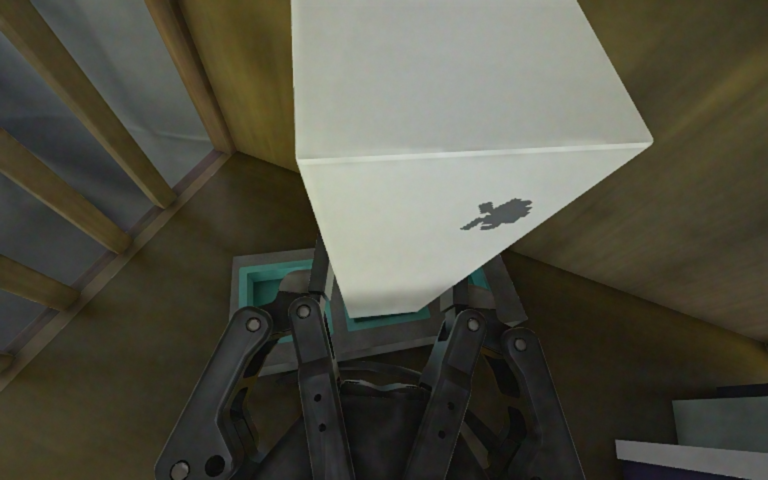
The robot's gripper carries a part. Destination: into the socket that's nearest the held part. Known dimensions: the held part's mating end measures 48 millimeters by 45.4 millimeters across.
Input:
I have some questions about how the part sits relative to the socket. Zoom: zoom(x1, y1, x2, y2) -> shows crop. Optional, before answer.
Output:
zoom(210, 50, 560, 400)
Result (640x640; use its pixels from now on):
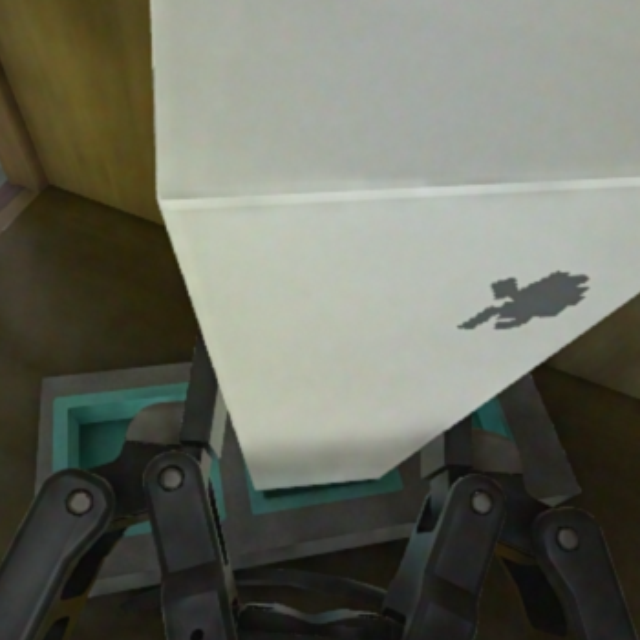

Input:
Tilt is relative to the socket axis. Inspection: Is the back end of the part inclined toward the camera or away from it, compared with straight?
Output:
The back end is inclined 10° toward the camera.

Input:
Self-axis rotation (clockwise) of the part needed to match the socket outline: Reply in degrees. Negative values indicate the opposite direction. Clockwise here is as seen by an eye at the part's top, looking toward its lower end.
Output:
-4

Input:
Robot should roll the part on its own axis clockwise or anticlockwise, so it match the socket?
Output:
anticlockwise

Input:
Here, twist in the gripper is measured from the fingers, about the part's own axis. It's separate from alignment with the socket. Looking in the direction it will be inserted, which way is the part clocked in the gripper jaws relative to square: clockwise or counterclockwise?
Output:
Counterclockwise

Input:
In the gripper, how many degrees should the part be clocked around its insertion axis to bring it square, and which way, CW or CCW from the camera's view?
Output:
10° CW

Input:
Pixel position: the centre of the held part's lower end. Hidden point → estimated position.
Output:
(310, 424)

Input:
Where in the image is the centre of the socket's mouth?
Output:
(314, 431)

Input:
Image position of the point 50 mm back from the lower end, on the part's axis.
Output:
(320, 386)

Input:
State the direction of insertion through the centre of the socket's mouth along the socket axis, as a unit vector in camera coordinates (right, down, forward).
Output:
[-0.12, 0.51, 0.85]

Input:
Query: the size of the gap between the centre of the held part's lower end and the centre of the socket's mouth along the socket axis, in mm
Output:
5 mm

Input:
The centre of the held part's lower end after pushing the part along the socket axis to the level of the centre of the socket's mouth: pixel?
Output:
(309, 429)

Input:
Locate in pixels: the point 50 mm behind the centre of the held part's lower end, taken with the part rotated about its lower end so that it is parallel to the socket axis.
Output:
(328, 361)

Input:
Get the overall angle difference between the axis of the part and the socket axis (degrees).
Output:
10°
